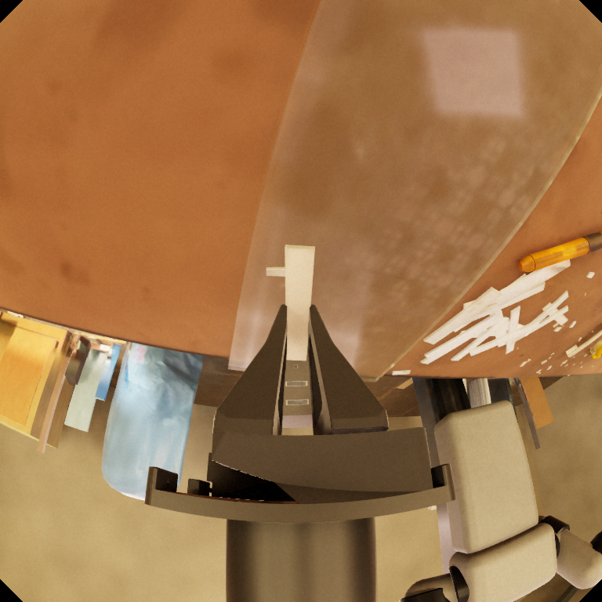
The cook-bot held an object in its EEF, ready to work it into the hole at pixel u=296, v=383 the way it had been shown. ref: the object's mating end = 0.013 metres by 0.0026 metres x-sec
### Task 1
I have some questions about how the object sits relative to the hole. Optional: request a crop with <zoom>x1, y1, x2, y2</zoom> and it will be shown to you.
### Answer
<zoom>230, 300, 340, 410</zoom>
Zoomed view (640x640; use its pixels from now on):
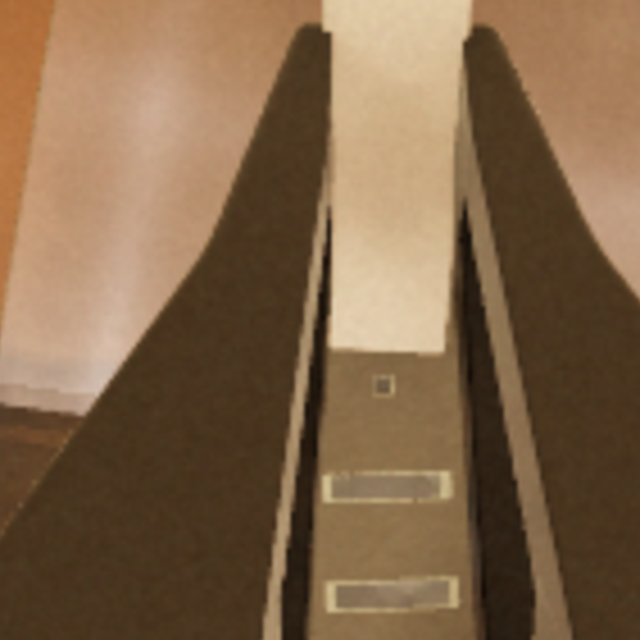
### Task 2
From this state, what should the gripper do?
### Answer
Tilt the object's back end 5° to the near side, pivoting on its leading end. Twist it 6° counterclockwise, as seen from its back end. Shift the object 6.0 mm to the near side. Then guide it straight in.
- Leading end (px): (387, 342)
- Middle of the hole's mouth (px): (387, 487)
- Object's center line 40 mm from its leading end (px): (390, 101)
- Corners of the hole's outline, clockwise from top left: (331, 476), (441, 472), (443, 497), (331, 501)
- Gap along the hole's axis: 26.1 mm
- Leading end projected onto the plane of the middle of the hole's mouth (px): (387, 443)
